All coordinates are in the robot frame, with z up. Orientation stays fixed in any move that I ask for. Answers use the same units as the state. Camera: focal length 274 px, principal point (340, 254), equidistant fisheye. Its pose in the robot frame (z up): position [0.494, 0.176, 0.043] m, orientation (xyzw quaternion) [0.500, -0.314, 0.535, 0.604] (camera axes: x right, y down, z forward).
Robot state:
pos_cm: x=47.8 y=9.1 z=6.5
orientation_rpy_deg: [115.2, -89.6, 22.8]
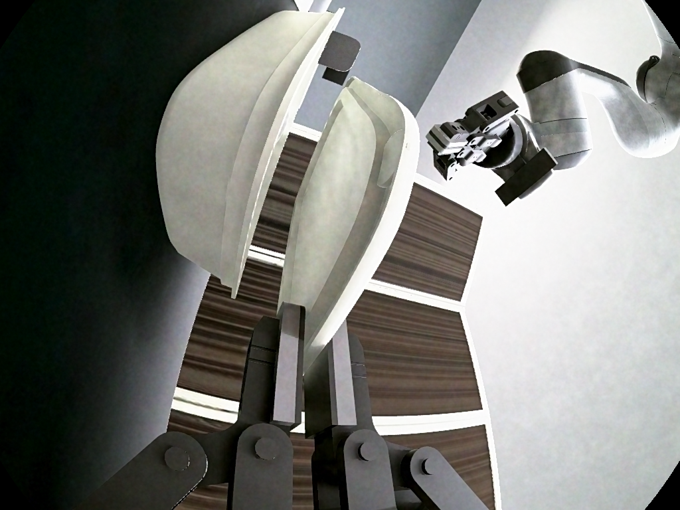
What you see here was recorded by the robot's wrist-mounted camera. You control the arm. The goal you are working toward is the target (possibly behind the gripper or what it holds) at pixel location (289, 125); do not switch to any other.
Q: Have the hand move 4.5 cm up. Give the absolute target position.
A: x=47.8 y=9.1 z=11.0
